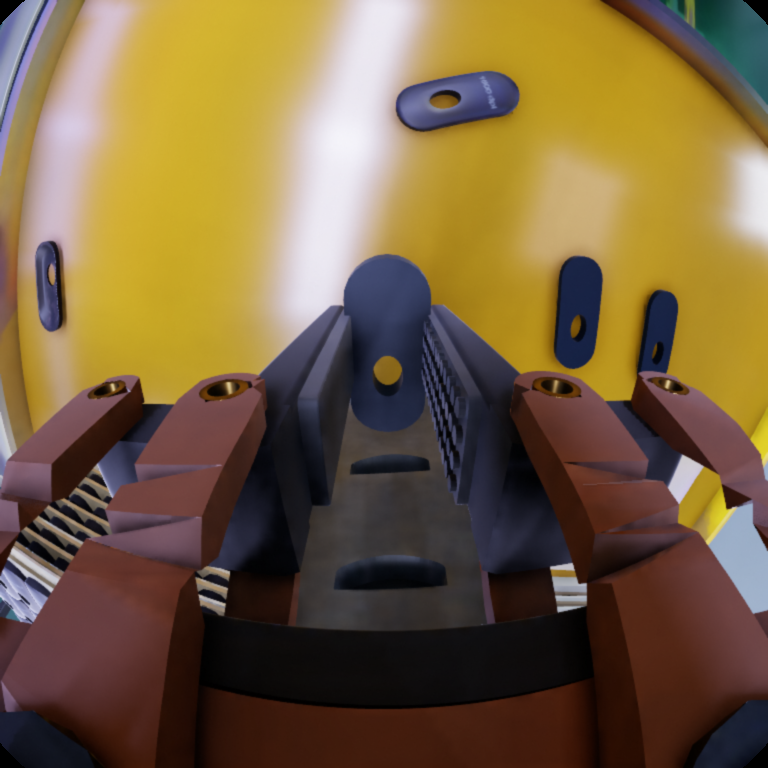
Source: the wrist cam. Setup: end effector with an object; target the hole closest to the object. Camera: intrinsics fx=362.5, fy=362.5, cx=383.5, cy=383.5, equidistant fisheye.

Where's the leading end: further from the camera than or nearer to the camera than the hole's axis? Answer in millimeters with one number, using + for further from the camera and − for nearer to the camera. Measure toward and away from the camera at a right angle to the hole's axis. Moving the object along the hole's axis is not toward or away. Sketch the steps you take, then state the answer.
Leading end at (387, 426), hole at (389, 463)
Gap along the axis ≈ 14.2 mm
Pushed straight in, it lands at (390, 460)
Its miss has a component of 2.9 px further from the camera
Scale that way ≈ 1.64 px/mm
Offset = 2.9 / 1.64 = 1.8 mm
Answer: 1.8
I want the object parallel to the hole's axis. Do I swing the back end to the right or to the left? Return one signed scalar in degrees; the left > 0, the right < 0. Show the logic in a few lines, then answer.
Leading end at (387, 426)
50 mm back along its center line: (387, 280)
If it were straight, that would be at (376, 275)
The difference has a component of 10.5 px to the right
At about 3.6 px/mm, that's 10.5 / 3.6 = 2.9 mm
Its back end leans asin(2.9 / 50) = 3° that way, so its leading end points to the left
Answer: 3
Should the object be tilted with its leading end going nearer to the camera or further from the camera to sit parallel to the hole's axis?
Nearer
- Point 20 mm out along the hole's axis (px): (385, 413)
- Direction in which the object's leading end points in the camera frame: [0.01, 0.83, 0.55]
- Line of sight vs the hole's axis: 54°
